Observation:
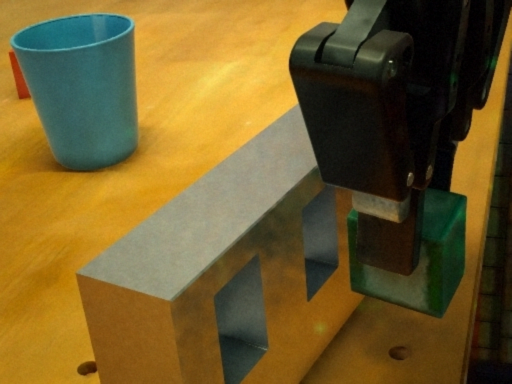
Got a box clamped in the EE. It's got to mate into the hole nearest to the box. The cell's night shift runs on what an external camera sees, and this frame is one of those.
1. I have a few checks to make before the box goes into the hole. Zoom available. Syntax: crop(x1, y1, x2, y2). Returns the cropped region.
crop(250, 110, 480, 340)
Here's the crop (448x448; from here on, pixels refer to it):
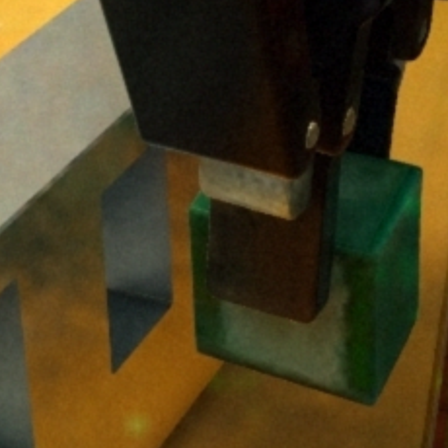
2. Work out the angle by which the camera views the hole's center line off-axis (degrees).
66°
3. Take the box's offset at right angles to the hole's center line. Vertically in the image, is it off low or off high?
High
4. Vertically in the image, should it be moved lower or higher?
Lower
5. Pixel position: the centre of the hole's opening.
(138, 253)
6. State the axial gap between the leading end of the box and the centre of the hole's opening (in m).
0.012 m
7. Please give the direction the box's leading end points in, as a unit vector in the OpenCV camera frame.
[-0.86, -0.23, 0.45]
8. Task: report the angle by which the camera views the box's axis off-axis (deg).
72°
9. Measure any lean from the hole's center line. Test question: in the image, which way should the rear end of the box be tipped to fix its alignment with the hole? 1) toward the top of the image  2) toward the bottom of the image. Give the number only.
1
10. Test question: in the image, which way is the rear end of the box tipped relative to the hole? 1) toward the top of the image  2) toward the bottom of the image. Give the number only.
2
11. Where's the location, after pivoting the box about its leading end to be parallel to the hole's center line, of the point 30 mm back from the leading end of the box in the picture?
(357, 270)
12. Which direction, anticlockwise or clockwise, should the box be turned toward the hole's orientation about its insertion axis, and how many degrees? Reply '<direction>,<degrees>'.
clockwise,12
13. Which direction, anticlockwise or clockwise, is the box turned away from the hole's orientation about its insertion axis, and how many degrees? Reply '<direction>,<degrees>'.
anticlockwise,12
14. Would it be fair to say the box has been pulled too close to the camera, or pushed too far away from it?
pushed
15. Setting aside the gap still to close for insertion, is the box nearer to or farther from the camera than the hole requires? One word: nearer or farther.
farther
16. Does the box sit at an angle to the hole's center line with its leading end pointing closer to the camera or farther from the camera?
Closer
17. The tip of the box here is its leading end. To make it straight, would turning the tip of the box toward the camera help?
No
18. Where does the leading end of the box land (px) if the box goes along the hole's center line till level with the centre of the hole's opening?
(163, 228)
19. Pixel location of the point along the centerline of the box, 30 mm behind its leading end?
(357, 278)
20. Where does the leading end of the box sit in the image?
(215, 239)
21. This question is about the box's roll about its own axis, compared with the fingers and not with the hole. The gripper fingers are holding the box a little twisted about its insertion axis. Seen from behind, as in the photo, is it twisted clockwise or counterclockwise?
Counterclockwise
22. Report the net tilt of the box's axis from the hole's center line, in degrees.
4°
